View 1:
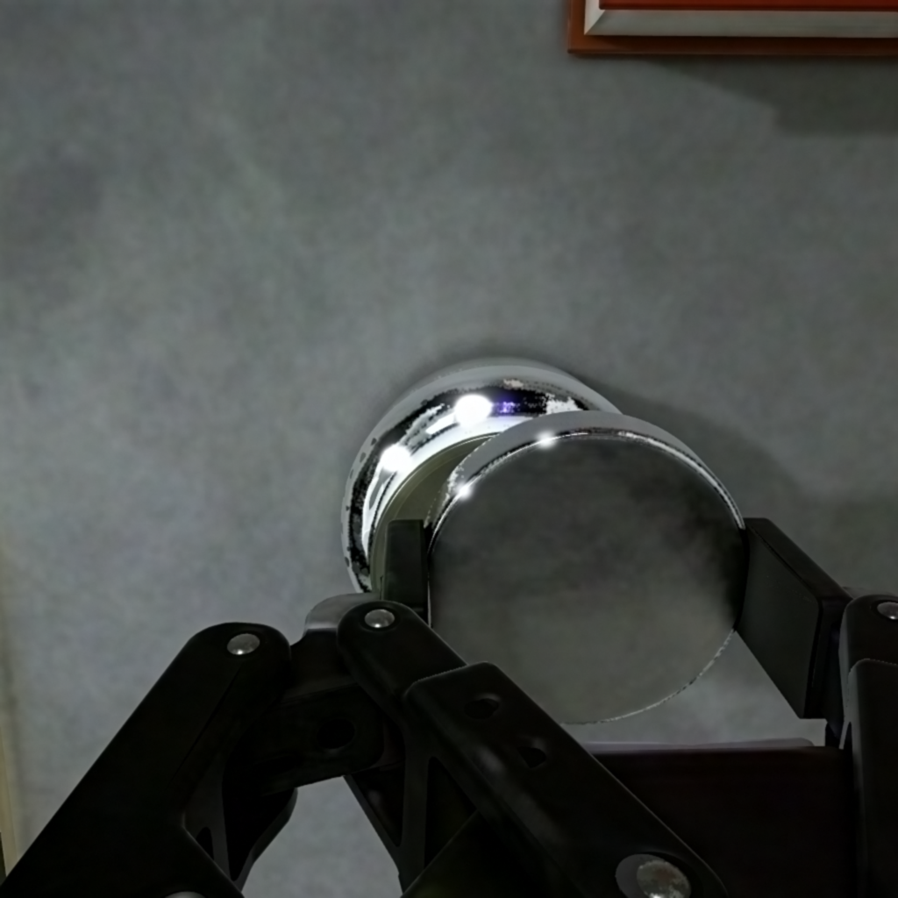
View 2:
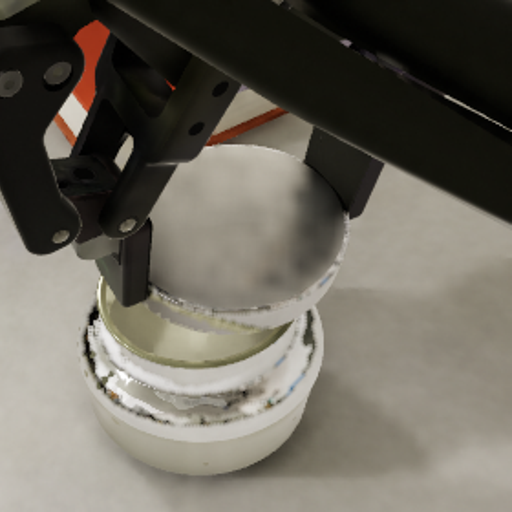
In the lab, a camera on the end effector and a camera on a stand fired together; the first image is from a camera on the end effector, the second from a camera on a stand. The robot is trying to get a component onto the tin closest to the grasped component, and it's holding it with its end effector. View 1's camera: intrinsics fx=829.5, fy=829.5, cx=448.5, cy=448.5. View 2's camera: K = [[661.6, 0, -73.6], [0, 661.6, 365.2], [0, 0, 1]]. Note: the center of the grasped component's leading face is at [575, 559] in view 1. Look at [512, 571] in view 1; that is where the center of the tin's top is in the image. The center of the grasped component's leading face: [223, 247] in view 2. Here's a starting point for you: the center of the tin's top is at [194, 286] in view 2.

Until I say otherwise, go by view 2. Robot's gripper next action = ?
Swing the component's back end 4 degrees left and 5 degrees away from the camera, pivoting on its leading end. Move the component 0.79 cm left and 1.07 cm towards the camera. Then slide it straight on.
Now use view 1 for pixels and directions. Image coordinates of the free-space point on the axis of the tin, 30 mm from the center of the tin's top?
[525, 635]
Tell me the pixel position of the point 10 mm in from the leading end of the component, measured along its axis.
[584, 583]
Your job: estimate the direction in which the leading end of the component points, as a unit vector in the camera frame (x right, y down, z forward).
[-0.03, -0.33, 0.94]
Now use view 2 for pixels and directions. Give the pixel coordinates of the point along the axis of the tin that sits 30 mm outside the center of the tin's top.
[195, 219]
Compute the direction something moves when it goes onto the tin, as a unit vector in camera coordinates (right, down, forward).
[0.30, 0.53, 0.79]
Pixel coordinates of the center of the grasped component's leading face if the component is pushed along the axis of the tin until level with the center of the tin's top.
[222, 260]
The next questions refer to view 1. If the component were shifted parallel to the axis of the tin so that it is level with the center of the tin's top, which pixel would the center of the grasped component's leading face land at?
[571, 549]
